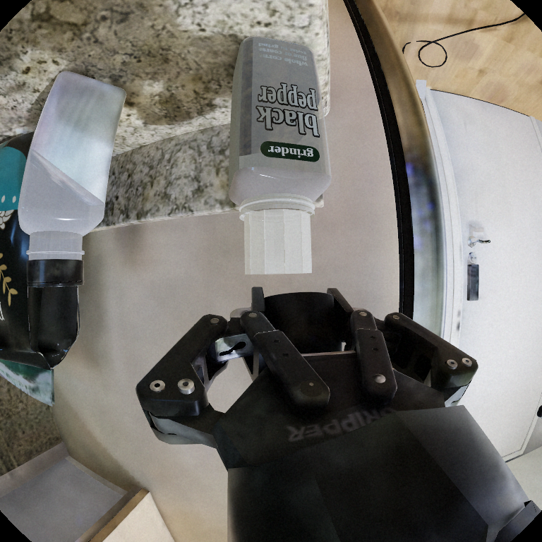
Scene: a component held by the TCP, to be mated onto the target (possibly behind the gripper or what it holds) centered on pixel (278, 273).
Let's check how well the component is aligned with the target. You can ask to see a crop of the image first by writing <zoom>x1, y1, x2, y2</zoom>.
<zoom>180, 220, 370, 410</zoom>
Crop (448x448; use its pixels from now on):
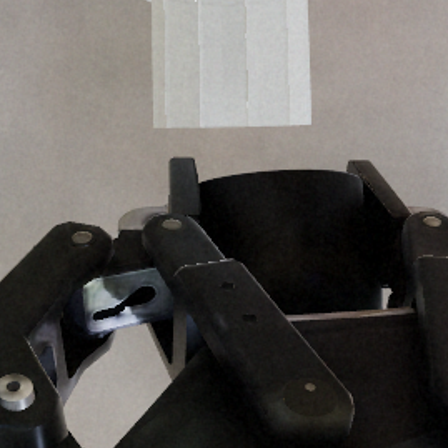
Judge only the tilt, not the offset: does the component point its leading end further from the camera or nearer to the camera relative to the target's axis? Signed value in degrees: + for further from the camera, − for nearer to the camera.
16
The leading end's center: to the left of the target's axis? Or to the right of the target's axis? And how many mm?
Right, 10.9 mm
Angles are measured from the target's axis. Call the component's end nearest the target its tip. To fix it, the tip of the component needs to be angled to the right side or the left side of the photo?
It needs to be angled to the right side.
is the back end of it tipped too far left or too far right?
right
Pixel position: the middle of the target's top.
[233, 126]
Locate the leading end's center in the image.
[275, 185]
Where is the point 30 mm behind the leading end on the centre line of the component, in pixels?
[281, 296]
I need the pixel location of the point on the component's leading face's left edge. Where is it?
[189, 190]
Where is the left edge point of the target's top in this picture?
[155, 127]
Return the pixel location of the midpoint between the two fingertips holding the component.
[269, 186]
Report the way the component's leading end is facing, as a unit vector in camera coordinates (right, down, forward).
[-0.04, -0.96, 0.27]
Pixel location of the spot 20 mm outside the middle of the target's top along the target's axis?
[234, 202]
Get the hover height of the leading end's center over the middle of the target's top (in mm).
16.4 mm
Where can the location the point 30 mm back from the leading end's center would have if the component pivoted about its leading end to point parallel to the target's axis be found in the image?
[275, 291]
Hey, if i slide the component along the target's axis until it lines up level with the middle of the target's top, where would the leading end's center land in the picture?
[274, 125]
